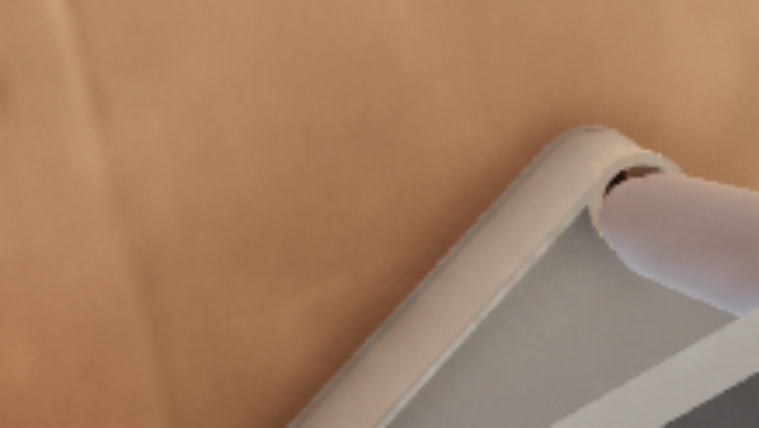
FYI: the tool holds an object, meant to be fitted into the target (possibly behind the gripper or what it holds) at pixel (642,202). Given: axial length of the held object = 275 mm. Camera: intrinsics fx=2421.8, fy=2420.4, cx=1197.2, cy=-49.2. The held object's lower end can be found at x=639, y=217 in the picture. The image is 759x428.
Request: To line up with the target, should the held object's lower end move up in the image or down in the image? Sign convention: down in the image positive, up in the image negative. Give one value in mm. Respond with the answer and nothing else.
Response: -1
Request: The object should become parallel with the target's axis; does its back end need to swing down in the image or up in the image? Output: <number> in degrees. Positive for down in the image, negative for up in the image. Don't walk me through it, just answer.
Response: 1
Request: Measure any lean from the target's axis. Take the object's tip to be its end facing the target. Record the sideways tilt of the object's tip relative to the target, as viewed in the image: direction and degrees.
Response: Left, 2°
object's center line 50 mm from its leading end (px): x=712, y=241
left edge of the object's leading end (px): x=598, y=218
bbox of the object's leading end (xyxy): [599, 177, 679, 257]
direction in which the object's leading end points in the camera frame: [-0.41, 0.03, 0.91]
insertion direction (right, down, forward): [-0.38, 0.02, 0.92]
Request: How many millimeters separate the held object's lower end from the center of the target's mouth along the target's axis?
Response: Unclear when looking along the axis: probably 5 to 47 mm. A side view would settle it.
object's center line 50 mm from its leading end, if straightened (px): x=700, y=247
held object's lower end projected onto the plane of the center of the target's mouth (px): x=618, y=207
